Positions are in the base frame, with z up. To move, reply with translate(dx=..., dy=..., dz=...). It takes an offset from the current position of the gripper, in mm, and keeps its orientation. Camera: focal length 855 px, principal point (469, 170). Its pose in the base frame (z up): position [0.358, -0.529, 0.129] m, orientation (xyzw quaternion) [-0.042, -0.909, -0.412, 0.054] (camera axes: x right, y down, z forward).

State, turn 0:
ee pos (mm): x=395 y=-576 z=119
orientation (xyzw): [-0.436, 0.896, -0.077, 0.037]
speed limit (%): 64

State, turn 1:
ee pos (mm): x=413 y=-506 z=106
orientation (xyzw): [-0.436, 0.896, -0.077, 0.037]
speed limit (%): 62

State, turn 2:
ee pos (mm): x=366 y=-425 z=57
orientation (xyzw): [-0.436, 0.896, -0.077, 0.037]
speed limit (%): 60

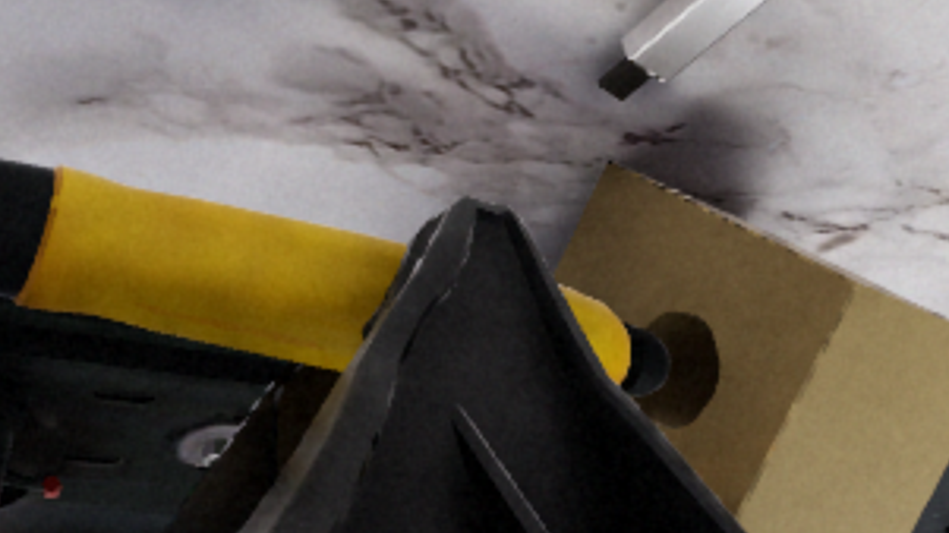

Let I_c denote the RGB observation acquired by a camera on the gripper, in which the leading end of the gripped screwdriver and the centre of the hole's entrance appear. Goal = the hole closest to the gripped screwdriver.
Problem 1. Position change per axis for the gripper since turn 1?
x=-47 y=81 z=-49
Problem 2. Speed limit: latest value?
60%
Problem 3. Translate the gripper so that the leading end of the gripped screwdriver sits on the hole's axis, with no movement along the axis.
translate(dx=3, dy=4, dz=-5)
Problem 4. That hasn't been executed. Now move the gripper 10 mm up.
translate(dx=0, dy=0, dz=10)
